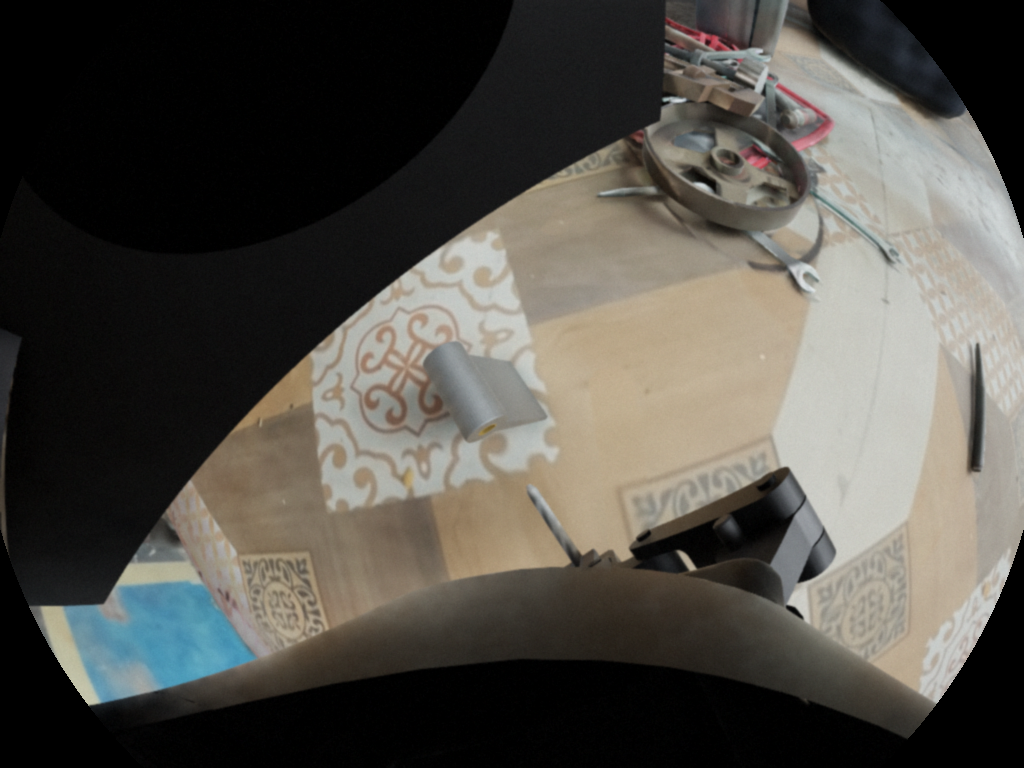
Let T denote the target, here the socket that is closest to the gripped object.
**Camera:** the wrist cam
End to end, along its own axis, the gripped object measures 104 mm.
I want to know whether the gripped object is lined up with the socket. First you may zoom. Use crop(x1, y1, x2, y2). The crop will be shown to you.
crop(390, 370, 580, 560)
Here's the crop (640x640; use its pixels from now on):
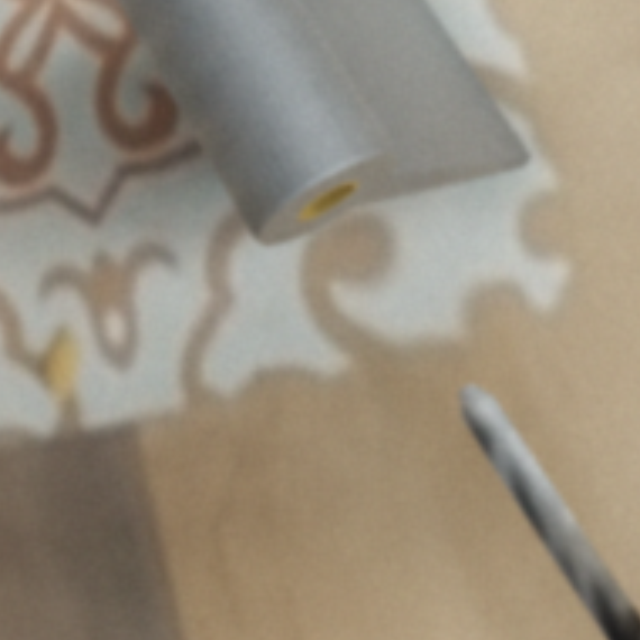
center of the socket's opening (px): (328, 201)
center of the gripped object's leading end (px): (465, 387)
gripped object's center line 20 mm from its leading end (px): (544, 509)
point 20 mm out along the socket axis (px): (402, 319)
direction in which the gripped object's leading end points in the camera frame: [-0.52, -0.76, 0.39]
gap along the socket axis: 33 mm
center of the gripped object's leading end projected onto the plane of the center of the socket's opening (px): (341, 192)
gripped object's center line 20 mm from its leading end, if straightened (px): (544, 509)
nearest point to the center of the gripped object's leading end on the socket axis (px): (451, 396)

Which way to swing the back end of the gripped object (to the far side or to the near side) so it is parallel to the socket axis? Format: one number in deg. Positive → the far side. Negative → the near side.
5

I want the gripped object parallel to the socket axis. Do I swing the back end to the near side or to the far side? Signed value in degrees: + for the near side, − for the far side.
-5

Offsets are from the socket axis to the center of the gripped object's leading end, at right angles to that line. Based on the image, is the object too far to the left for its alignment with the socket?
No

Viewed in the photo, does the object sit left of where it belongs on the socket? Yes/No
No
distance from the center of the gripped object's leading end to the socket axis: 2 mm
